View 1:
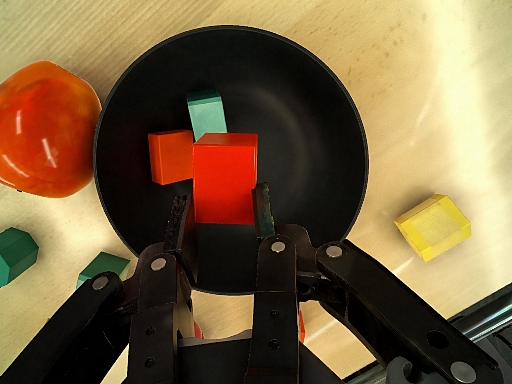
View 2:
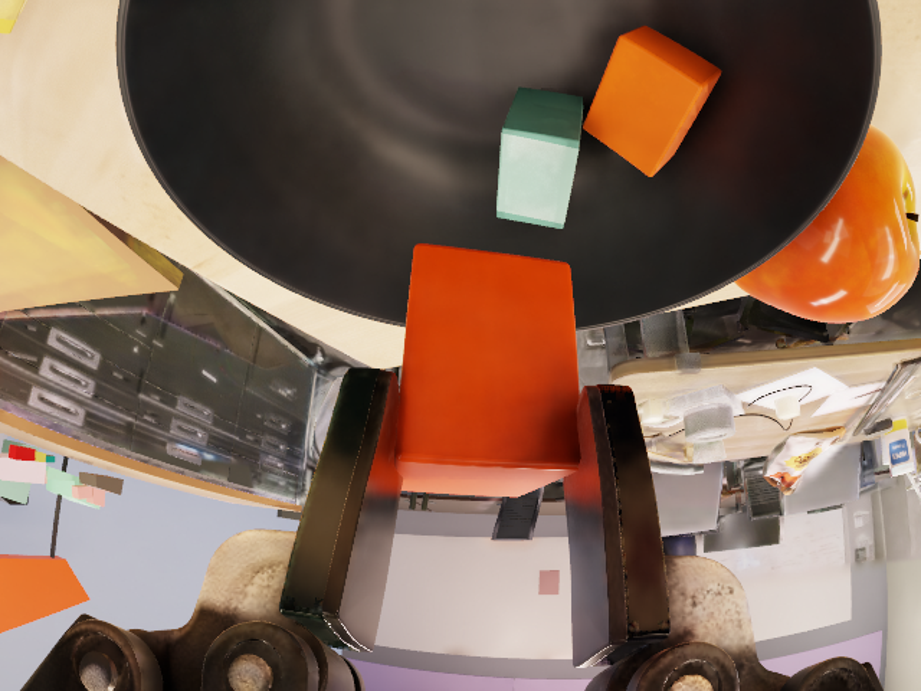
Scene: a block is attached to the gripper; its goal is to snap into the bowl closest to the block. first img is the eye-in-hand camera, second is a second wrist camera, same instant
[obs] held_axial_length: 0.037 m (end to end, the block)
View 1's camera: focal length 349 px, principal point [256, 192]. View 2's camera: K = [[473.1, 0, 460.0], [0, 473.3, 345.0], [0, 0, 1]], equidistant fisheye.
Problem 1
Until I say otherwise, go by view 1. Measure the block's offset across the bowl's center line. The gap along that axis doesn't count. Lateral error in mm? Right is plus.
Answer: 3.2 mm
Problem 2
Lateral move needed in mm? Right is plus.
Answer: -3.2 mm
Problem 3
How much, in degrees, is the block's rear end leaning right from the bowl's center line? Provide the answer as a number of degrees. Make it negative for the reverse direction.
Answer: 1
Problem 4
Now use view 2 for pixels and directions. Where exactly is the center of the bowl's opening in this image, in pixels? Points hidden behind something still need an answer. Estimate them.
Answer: [502, 168]
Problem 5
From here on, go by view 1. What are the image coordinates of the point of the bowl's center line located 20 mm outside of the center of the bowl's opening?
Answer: [226, 184]
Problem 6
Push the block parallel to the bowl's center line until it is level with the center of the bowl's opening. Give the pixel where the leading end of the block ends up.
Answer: [235, 157]
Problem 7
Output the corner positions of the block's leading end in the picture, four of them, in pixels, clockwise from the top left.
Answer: [204, 132], [257, 133], [256, 199], [206, 197]
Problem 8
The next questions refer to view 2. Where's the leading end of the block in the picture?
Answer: [477, 301]
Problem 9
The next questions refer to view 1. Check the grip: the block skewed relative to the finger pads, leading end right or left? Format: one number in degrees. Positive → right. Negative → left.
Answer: 2
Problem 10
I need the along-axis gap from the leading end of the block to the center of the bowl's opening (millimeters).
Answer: 26.8 mm
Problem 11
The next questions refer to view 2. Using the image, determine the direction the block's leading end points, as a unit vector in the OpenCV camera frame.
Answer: [0.05, -0.91, 0.42]
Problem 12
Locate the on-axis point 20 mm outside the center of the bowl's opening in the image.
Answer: [503, 241]
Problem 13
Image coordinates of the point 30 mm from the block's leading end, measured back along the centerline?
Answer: [471, 447]
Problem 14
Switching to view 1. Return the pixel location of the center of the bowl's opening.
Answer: [230, 175]
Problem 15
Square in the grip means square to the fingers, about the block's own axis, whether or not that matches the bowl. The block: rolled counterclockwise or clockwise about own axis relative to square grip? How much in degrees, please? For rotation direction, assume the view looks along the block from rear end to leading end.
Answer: Clockwise, 10°
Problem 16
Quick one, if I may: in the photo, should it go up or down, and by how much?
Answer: Down, 11.8 mm
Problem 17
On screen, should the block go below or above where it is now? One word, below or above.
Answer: below
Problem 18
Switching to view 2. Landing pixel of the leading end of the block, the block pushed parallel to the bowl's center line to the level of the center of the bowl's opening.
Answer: [479, 201]
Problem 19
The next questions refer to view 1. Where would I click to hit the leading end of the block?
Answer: [231, 166]
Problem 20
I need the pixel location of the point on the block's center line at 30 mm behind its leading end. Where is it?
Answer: [225, 182]
